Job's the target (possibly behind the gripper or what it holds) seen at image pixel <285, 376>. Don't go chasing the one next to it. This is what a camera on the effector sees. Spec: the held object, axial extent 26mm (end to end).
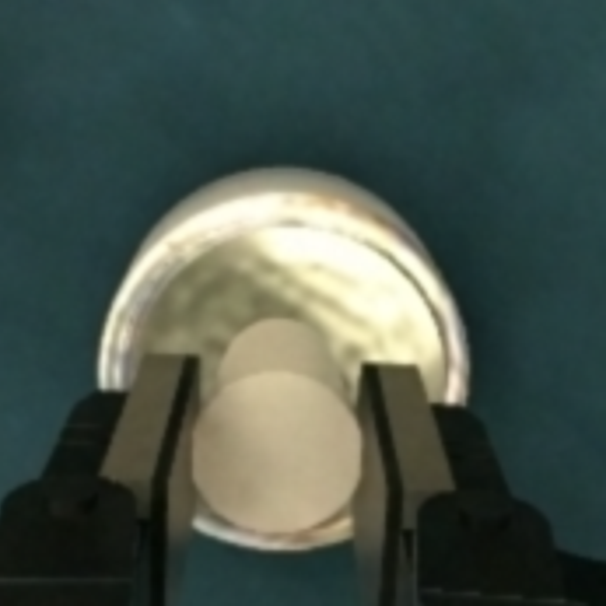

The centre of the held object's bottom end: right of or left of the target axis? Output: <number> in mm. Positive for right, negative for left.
-0.9

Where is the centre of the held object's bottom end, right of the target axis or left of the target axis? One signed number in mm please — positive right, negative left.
-0.9

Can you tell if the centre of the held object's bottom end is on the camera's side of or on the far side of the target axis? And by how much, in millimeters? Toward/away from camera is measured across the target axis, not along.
Camera's side, 10.7 mm

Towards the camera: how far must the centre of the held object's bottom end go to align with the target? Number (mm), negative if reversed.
-10.7

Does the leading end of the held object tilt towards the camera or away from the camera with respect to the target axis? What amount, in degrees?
Towards, 7 degrees
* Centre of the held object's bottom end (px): (278, 368)
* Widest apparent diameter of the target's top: 335 px
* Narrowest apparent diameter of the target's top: 320 px
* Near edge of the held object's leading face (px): (276, 316)
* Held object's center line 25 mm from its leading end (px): (277, 452)
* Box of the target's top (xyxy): [118, 212, 450, 532]
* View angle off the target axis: 17 degrees
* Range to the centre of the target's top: 21.2 cm
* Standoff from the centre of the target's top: 32.0 mm
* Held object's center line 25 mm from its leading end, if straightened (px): (281, 428)
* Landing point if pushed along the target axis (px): (276, 312)
